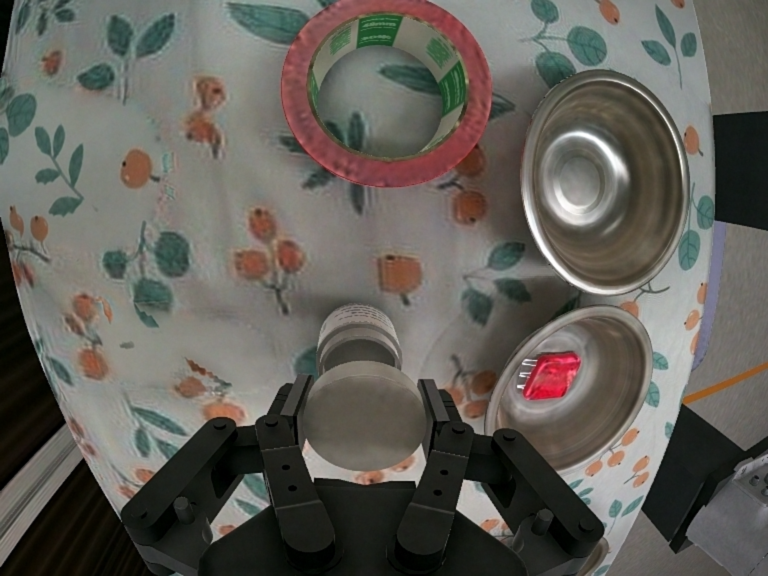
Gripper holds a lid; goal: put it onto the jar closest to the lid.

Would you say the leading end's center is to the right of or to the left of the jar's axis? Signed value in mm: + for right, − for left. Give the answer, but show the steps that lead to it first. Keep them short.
Leading end at (364, 411), jar at (360, 373)
Gap along the axis ≈ 35.5 mm
Pushed straight on, it lands at (361, 374)
Its miss has a component of 1.3 px right
Scale that way ≈ 1.93 px/mm
Offset = 1.3 / 1.93 = 0.7 mm
Final answer: 0.7
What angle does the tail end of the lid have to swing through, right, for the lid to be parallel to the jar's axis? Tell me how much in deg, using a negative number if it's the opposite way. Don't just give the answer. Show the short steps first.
Leading end at (364, 411)
10 mm back along its center line: (364, 425)
If it were straight, that would be at (365, 424)
The difference has a component of 1.3 px left
At about 2.43 px/mm, that's 1.3 / 2.43 = 0.5 mm
Its tail end leans asin(0.5 / 10) = 3° that way, so its leading end points right
Final answer: 3
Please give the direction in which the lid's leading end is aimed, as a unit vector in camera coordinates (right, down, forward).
[-0.04, -0.28, 0.96]
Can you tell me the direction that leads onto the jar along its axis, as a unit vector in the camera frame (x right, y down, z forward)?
[-0.09, -0.26, 0.96]
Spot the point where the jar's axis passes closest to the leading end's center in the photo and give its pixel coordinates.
(363, 411)
